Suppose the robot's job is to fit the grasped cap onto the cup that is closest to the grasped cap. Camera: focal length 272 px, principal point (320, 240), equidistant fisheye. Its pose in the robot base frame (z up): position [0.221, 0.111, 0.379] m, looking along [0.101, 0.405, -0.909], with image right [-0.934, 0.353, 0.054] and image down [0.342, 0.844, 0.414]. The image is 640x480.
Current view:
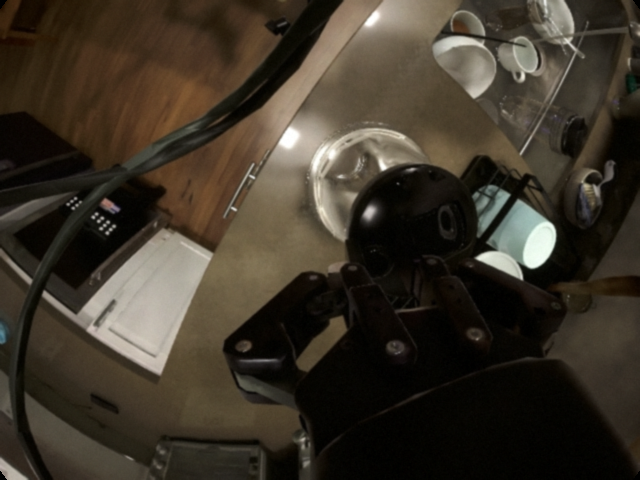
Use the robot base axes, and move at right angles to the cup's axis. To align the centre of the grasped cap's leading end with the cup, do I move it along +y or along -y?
-y
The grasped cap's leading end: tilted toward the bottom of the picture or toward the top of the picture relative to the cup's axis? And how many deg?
4° down
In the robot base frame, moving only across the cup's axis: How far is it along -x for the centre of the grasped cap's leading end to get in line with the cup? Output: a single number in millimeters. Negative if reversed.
-13.0
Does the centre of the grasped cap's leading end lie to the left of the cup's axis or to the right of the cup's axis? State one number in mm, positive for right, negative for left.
22.1
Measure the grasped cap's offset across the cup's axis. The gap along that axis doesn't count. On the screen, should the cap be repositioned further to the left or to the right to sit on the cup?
It should be repositioned further to the left.
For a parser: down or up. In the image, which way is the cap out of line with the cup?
down
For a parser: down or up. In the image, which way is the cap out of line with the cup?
down
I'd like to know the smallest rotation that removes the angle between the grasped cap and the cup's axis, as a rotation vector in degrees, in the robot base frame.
[-4, 1, 0]
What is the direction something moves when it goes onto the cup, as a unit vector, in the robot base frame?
[0.00, 0.00, -1.00]
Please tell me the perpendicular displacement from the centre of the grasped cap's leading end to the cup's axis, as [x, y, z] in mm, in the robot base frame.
[13.0, -28.2, 0.0]
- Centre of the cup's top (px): (382, 197)
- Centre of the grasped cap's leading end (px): (412, 230)
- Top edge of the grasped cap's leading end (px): (418, 161)
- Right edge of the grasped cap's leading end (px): (469, 230)
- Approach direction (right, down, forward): [-0.05, -0.41, 0.91]
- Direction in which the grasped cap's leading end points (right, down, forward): [-0.04, -0.35, 0.94]
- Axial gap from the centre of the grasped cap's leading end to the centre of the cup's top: 9.9 mm
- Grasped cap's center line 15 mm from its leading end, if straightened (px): (420, 239)
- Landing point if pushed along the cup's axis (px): (408, 225)
